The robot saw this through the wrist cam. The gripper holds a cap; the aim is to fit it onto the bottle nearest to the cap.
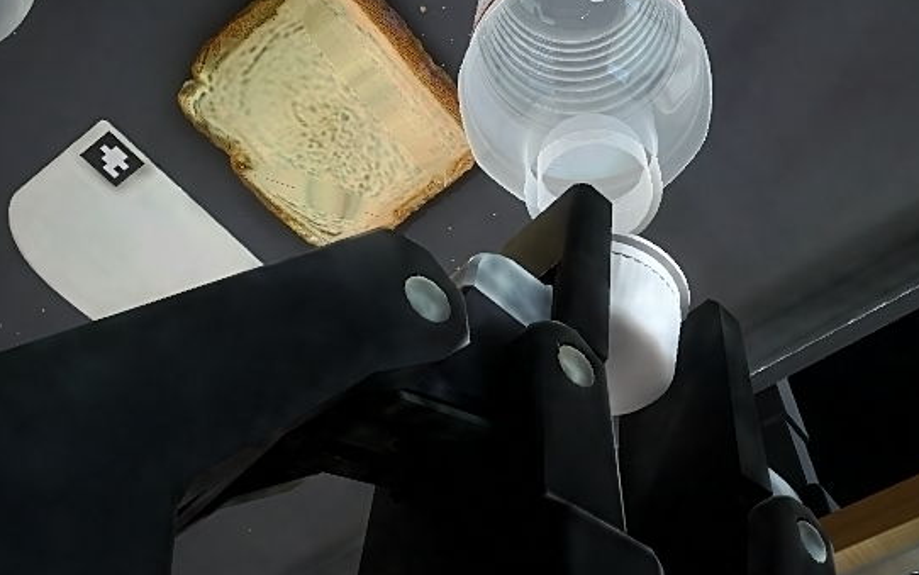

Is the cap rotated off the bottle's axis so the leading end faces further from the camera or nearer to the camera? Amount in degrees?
nearer, 6°
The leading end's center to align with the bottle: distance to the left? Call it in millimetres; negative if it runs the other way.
0.1
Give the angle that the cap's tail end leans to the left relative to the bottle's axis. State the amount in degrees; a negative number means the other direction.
13
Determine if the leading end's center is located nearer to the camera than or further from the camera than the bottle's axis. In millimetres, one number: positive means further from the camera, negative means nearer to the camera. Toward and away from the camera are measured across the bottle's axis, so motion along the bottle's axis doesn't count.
2.2
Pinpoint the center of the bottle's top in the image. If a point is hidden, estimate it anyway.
(594, 195)
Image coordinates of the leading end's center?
(606, 291)
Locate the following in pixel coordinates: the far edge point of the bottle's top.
(600, 244)
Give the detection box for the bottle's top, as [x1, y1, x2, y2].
[537, 144, 652, 244]
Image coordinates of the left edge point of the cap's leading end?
(526, 287)
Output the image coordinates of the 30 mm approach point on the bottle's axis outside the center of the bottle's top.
(605, 286)
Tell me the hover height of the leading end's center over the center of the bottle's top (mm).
28.2 mm
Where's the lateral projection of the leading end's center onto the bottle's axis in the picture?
(604, 280)
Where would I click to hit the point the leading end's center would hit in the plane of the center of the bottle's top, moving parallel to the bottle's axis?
(596, 205)
